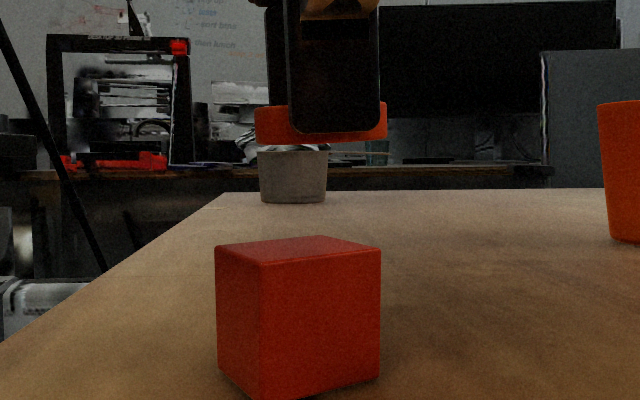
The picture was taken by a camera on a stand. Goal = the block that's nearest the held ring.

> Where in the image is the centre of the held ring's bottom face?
[321, 141]
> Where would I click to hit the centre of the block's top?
[295, 245]
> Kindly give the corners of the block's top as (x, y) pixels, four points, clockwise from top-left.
[212, 244], [322, 234], [383, 247], [260, 261]
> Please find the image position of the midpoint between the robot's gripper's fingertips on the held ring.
[318, 132]
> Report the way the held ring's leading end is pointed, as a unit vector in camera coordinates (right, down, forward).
[0.05, 0.99, 0.14]
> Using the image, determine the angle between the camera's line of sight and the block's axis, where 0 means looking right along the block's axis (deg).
81
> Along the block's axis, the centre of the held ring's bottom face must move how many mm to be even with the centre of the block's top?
26 mm
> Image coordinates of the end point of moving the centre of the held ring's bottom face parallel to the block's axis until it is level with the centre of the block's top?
[322, 233]
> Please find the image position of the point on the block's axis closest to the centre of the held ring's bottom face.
[294, 139]
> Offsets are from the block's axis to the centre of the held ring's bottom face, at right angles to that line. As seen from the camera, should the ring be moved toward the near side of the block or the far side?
near
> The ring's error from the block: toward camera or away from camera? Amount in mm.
Away from camera, 21 mm.
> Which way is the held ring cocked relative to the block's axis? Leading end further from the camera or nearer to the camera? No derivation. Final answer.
Further
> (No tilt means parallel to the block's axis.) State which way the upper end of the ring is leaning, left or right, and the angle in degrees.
Left, 2 degrees
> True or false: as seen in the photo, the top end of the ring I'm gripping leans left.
True
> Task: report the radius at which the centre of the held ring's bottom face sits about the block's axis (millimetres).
23
